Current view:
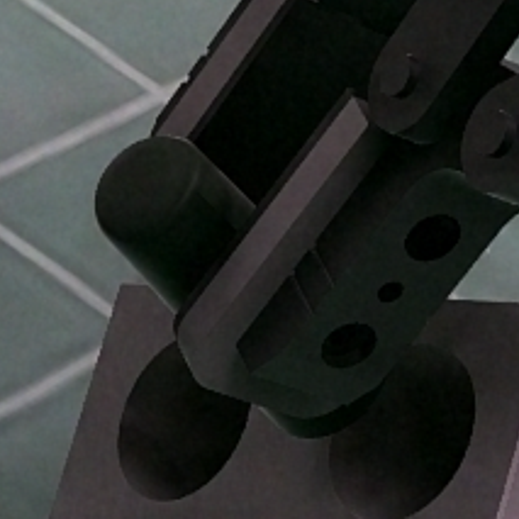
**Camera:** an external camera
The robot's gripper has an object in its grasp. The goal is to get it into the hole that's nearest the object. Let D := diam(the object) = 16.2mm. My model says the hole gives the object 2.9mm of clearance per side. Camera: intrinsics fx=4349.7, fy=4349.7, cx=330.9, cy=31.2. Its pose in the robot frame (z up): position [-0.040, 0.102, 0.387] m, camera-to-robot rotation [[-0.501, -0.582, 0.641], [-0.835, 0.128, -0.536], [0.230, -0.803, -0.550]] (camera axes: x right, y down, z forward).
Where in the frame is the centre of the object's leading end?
[328, 378]
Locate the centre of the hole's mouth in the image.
[401, 432]
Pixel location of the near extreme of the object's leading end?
[373, 403]
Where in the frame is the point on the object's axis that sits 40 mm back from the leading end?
[152, 193]
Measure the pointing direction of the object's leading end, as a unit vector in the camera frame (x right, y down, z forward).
[0.48, 0.56, 0.67]
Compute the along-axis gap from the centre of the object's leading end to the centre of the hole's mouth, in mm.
6 mm
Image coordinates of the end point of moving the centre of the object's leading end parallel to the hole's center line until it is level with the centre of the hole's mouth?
[361, 395]
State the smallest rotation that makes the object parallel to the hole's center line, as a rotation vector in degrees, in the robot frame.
[-13, 1, 1]
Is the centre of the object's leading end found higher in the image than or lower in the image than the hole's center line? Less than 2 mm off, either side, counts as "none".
none
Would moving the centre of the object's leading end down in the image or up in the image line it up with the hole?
down
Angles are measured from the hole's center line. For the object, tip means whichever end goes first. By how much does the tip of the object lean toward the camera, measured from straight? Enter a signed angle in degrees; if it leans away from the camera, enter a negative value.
-4.1°
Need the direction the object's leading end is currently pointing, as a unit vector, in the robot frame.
[-0.14, -0.69, -0.71]
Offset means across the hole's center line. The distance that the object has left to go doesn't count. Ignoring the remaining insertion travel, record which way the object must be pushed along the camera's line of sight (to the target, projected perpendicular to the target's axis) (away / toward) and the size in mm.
Toward, 9 mm
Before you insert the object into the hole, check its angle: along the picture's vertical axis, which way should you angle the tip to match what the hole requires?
Up
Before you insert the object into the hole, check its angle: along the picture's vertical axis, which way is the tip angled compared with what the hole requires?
Down
